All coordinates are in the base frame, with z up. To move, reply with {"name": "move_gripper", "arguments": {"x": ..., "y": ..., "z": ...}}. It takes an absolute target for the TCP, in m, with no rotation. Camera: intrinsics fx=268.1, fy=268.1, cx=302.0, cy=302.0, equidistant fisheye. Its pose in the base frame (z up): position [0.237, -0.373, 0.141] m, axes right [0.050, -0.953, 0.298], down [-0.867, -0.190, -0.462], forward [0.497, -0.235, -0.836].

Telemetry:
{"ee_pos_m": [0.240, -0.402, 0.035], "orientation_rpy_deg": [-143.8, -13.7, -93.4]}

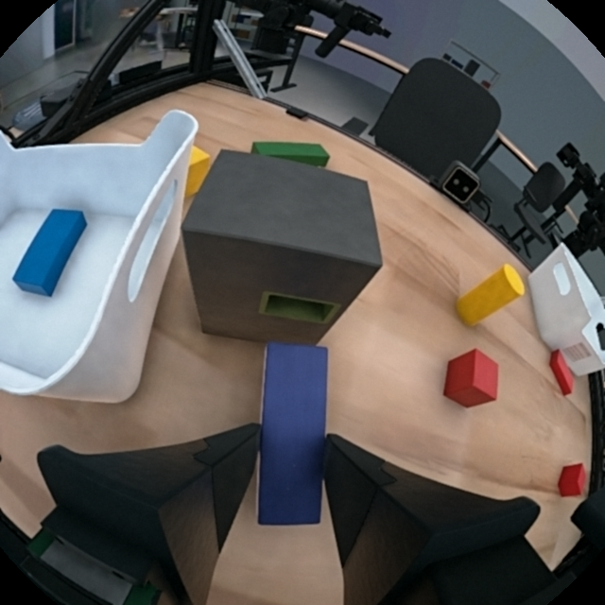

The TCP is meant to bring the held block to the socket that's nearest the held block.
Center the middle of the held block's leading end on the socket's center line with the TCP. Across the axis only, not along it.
{"name": "move_gripper", "arguments": {"x": 0.240, "y": -0.399, "z": 0.047}}
